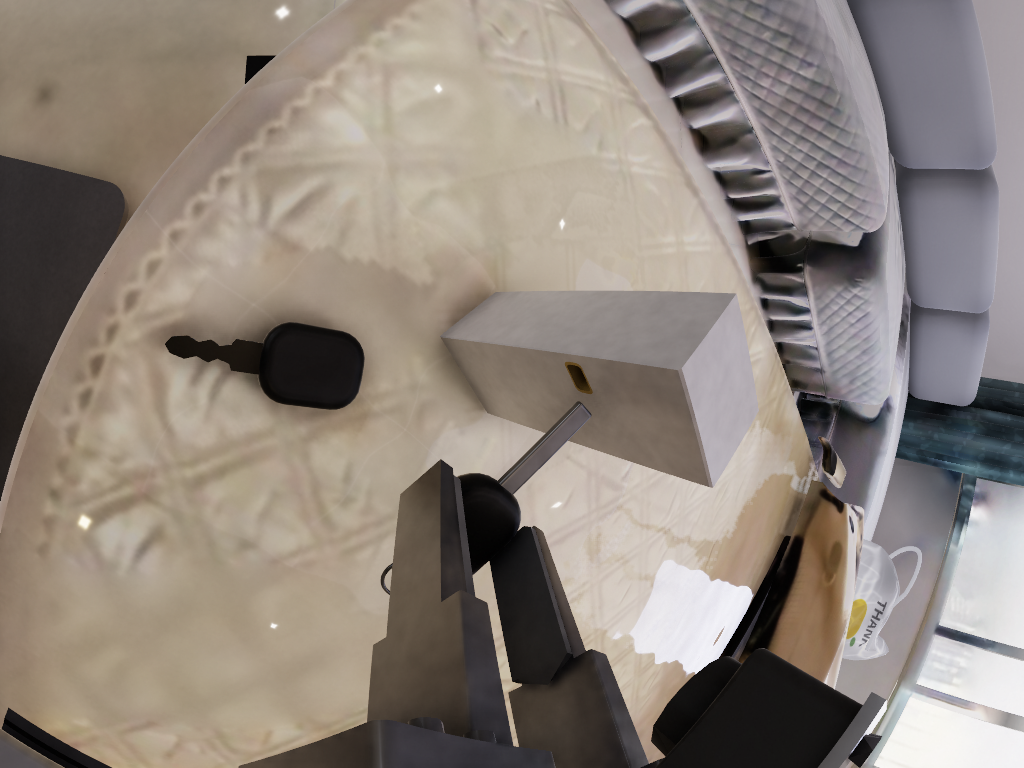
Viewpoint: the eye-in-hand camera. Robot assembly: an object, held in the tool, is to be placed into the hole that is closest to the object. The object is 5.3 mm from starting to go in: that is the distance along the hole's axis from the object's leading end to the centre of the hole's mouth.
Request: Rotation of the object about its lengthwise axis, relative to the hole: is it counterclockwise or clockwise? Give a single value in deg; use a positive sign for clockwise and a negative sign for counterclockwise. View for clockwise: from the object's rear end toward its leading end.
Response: -3

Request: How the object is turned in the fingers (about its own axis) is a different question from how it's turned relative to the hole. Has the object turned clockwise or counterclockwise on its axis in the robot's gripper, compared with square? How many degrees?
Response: 2° clockwise

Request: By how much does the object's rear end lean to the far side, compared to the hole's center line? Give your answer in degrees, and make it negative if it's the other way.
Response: 22

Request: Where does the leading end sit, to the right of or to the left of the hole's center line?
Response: Right

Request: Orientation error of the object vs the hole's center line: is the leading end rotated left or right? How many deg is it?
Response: 1° right

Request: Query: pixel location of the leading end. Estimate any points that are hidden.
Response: (585, 407)

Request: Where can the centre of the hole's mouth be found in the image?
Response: (578, 378)

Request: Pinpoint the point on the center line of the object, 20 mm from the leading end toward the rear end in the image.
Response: (532, 461)

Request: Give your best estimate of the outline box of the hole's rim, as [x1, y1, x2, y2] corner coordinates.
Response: [567, 364, 589, 391]

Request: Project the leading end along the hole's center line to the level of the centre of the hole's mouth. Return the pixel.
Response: (597, 394)

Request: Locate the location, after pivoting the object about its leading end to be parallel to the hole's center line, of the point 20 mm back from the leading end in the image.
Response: (536, 459)
